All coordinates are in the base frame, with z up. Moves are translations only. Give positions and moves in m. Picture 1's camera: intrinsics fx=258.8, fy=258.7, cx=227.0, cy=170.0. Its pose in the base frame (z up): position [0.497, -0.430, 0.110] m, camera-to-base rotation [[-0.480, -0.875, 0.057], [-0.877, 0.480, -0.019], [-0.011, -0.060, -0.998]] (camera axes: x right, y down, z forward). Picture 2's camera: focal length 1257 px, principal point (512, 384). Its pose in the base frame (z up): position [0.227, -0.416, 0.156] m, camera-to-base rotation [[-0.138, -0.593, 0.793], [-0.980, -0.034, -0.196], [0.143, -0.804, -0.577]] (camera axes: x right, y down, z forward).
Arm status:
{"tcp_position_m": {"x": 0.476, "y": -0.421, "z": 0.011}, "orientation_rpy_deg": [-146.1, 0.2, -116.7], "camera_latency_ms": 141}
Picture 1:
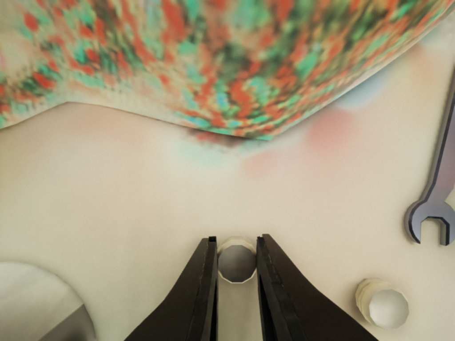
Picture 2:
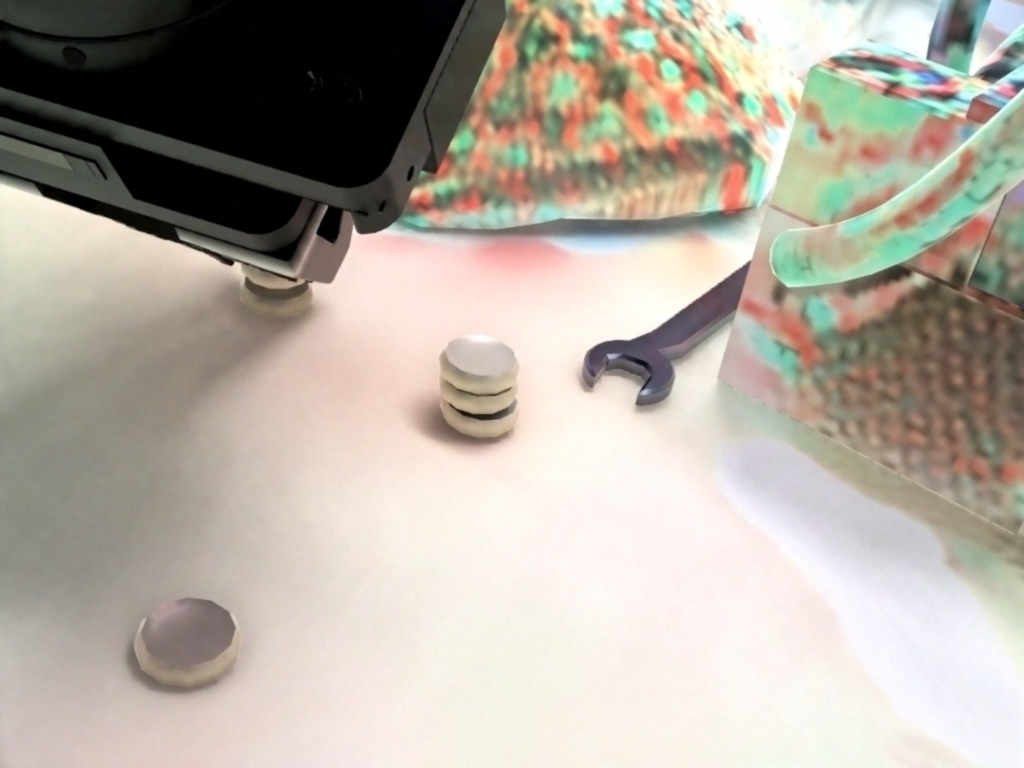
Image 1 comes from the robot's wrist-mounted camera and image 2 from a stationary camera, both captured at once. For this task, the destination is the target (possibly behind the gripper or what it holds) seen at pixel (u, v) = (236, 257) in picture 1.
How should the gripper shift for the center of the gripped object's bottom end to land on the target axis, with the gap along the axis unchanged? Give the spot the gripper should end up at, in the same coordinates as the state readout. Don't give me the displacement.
{"x": 0.476, "y": -0.421, "z": 0.011}
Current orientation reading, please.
[-146.1, 0.2, -116.7]
